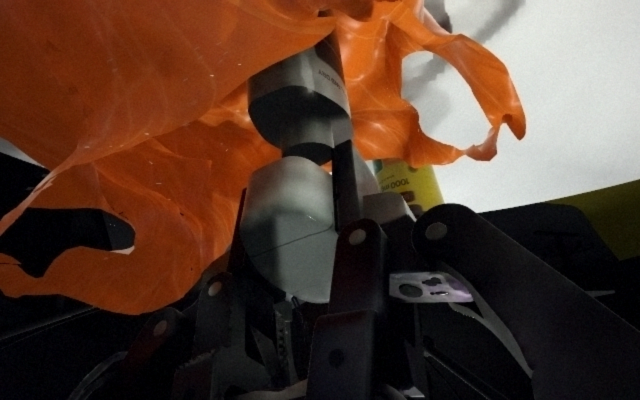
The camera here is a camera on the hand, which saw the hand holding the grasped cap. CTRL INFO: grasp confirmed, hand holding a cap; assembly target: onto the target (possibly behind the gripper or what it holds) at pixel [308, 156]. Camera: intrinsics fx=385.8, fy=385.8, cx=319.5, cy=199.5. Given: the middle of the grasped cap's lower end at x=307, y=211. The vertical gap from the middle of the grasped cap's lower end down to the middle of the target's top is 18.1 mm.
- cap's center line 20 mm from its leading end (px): x=306, y=260
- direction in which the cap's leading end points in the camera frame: [-0.01, -0.68, 0.73]
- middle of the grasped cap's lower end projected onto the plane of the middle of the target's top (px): x=303, y=162
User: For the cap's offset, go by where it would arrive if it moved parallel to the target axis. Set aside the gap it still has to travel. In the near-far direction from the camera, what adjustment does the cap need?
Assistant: Move it nearer the camera.
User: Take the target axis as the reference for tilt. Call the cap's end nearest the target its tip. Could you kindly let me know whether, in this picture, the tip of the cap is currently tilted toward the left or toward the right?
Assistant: The tip is tilted toward the right.
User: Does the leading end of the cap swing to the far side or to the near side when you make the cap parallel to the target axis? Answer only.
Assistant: near side
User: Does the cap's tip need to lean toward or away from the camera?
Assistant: It needs to lean toward the camera.
